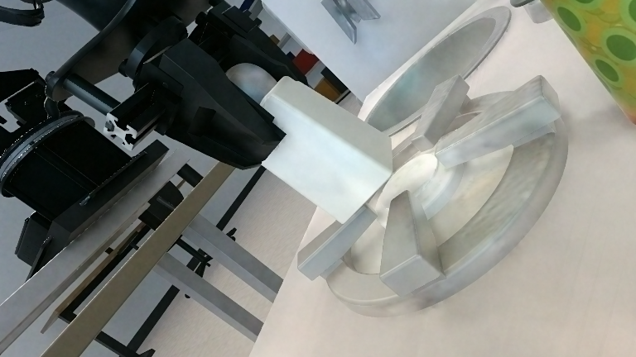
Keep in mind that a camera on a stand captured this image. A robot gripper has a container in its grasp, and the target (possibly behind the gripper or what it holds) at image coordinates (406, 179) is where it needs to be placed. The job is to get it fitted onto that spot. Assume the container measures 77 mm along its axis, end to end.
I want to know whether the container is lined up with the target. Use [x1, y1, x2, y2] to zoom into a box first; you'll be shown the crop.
[220, 77, 500, 357]
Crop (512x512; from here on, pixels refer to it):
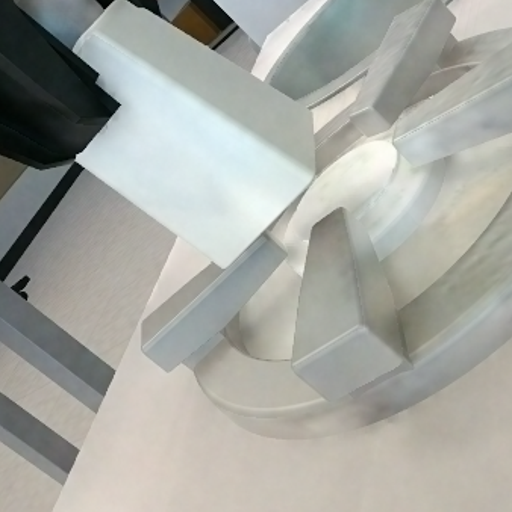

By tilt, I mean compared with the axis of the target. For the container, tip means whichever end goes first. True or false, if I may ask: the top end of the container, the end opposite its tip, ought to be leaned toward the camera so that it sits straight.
True

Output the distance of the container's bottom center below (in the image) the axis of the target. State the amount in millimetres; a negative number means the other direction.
+12.8

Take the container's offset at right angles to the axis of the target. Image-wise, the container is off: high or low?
Low

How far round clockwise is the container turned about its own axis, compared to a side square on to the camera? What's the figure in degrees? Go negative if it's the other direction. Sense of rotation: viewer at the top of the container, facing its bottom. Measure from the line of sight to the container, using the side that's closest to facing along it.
+27

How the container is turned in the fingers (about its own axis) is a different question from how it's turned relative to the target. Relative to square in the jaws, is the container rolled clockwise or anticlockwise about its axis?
Anticlockwise

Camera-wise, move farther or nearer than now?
Farther

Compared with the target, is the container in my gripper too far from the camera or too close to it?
It's too close to the camera.

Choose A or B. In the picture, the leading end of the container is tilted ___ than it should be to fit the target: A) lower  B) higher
B

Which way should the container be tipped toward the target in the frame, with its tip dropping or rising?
dropping
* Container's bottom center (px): (269, 188)
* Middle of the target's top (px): (341, 188)
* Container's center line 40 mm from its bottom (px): (136, 99)
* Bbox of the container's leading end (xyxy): [222, 109, 317, 273]
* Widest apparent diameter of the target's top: 135 px
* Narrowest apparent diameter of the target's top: 55 px
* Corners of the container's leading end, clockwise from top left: (313, 109), (317, 177), (222, 273), (234, 196)
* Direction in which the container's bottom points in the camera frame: [0.82, 0.54, 0.18]
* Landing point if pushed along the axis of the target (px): (319, 235)
